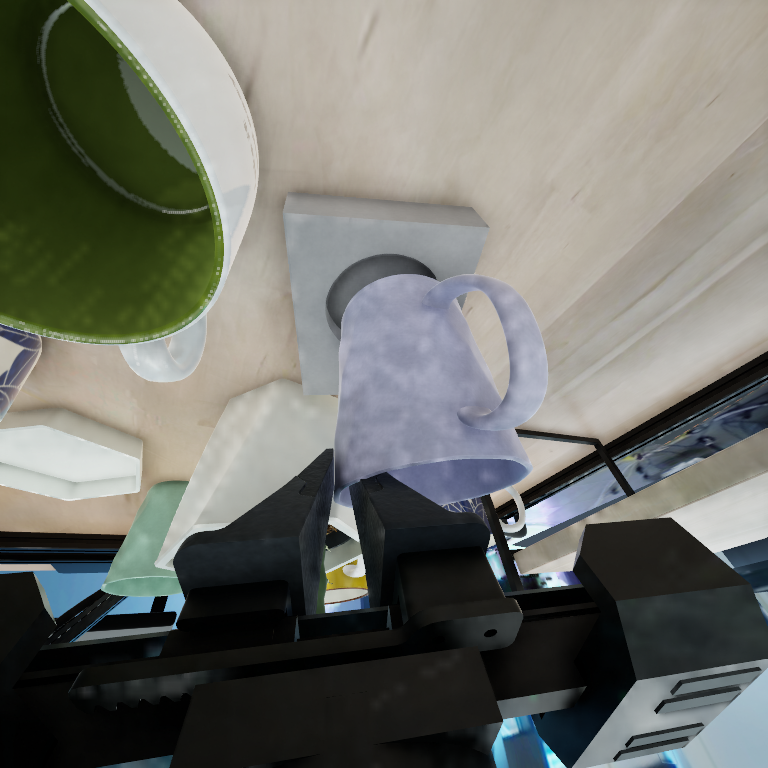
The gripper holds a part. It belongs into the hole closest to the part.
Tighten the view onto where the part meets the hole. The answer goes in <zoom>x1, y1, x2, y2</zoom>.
<zoom>240, 170, 620, 550</zoom>
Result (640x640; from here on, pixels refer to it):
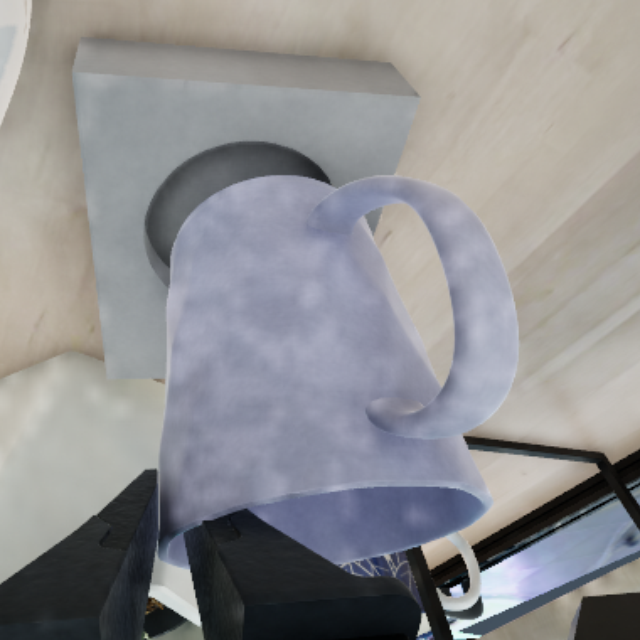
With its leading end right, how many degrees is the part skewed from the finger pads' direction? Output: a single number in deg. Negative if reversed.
-1
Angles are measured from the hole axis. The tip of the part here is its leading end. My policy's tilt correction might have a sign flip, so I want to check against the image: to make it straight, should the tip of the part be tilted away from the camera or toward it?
The tip should be tilted away from the camera.
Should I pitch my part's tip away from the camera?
Yes.
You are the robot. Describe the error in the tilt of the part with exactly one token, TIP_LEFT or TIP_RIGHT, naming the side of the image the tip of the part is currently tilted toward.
TIP_RIGHT
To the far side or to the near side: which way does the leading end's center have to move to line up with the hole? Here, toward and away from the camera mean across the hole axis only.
near side
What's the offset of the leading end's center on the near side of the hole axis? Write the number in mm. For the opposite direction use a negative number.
-3.3
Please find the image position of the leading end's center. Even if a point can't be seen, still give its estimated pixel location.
(268, 252)
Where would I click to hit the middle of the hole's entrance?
(244, 238)
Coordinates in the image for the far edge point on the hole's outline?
(262, 308)
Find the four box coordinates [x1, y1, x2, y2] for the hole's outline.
[143, 140, 341, 311]
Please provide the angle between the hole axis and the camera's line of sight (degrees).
35°
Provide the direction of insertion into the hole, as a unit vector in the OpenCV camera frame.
[-0.12, -0.73, 0.67]
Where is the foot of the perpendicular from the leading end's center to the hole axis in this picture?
(246, 250)
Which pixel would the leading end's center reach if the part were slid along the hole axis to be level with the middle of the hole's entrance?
(265, 240)
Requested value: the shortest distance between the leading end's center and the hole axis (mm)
8.1 mm
